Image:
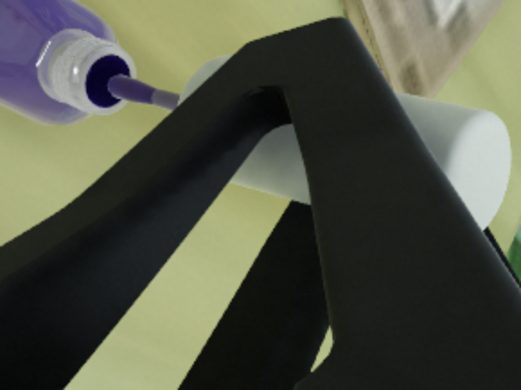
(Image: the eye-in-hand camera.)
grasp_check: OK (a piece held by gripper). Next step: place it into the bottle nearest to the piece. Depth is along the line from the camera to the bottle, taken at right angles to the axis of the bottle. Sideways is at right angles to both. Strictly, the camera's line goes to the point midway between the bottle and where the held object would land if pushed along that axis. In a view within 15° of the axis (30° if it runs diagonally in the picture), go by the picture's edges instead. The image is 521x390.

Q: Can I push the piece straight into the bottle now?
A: No. Tilt the piece's tail end 3.4° down in the image and 2.6° away from the camera, pivoting on its leading end. Then guide it straight in.
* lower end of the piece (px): (114, 84)
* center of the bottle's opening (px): (108, 81)
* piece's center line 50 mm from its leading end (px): (346, 147)
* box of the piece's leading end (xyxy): [104, 73, 124, 96]
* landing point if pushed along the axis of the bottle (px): (107, 82)
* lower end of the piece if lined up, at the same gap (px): (115, 84)
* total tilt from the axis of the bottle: 4.3°
